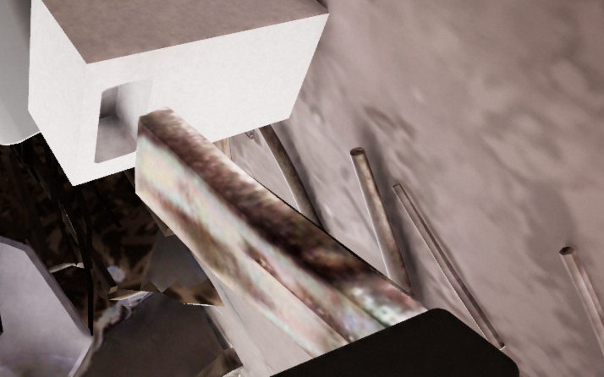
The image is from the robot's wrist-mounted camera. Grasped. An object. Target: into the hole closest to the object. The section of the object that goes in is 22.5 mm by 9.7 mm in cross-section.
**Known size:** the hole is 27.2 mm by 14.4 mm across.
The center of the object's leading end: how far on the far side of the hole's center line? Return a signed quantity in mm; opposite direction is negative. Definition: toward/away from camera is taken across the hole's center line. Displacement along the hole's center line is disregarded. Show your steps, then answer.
Leading end at (148, 146), hole at (122, 121)
Gap along the axis ≈ 17.8 mm
Pushed straight in, it lands at (113, 98)
Its miss has a component of 24.2 px to the near side
Scale that way ≈ 2.47 px/mm
Offset = 24.2 / 2.47 = 9.8 mm
Answer: -9.8
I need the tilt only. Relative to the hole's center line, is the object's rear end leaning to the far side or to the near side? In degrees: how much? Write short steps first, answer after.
If it were straight, the object would be seen about 55° from end-on
It's seen about 54° from end-on
Its rear end leans 55 - 54 = 1° to the near side, so its leading end points to the far side
Answer: 1 degree to the near side
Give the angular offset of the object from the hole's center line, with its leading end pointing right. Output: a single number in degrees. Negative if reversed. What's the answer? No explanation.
-11
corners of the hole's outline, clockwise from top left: (102, 88), (154, 76), (139, 150), (92, 165)
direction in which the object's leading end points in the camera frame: [-0.68, -0.50, 0.54]
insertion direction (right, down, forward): [-0.54, -0.64, 0.55]
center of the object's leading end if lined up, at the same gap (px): (156, 169)
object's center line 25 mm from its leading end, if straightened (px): (204, 226)
